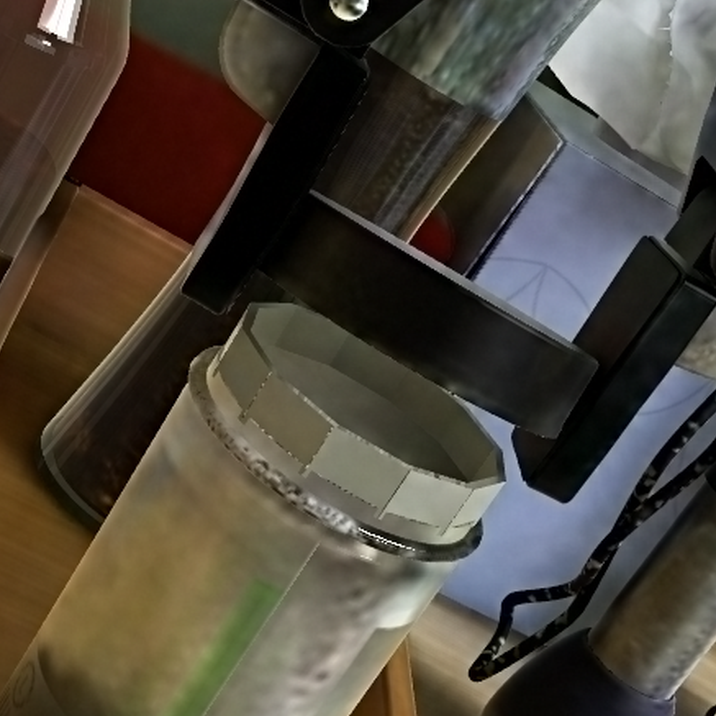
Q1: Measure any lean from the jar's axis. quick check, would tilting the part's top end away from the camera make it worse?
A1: yes
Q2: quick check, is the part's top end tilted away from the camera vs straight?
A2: yes
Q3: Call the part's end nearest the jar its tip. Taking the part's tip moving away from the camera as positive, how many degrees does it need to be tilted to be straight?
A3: 11°
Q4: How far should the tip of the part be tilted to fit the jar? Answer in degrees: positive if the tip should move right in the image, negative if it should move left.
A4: -3°
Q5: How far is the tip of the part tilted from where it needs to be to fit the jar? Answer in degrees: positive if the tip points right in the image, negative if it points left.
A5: +3°
